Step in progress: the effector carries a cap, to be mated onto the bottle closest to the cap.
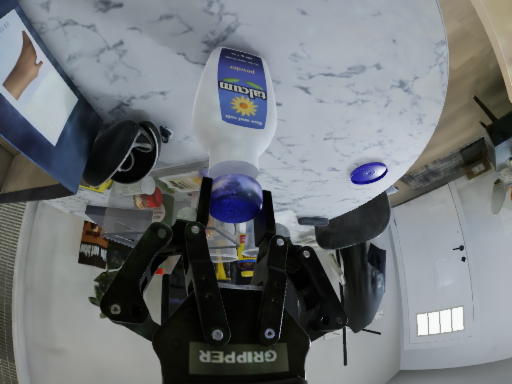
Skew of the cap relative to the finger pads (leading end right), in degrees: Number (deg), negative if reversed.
0

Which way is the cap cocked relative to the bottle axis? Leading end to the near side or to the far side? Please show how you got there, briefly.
If it were straight, the cap would be seen about 65° from end-on
It's seen about 51° from end-on
Its rear end leans 65 - 51 = 14° to the near side, so its leading end points to the far side
Answer: far side

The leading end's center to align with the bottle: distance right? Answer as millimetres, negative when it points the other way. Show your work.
Leading end at [234, 191], bottle at [233, 174]
Gap along the axis ≈ 10.6 mm
Pushed straight on, it lands at [234, 179]
Its miss has a component of 1.0 px right
Scale that way ≈ 1.36 px/mm
Offset = 1.0 / 1.36 = 0.7 mm
Answer: -0.7

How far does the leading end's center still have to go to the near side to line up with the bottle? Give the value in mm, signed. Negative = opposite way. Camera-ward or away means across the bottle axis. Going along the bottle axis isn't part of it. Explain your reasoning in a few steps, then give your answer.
Leading end at [234, 191], bottle at [233, 174]
Gap along the axis ≈ 10.6 mm
Pushed straight on, it lands at [234, 179]
Its miss has a component of 4.8 px to the far side
Scale that way ≈ 0.66 px/mm
Offset = 4.8 / 0.66 = 7.3 mm
Answer: +7.3
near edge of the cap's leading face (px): [234, 172]
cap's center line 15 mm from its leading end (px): [234, 208]
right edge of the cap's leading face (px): [262, 192]
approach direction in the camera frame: [-0.04, -0.91, 0.42]
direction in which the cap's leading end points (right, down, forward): [-0.04, -0.78, 0.62]
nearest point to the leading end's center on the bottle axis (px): [233, 187]
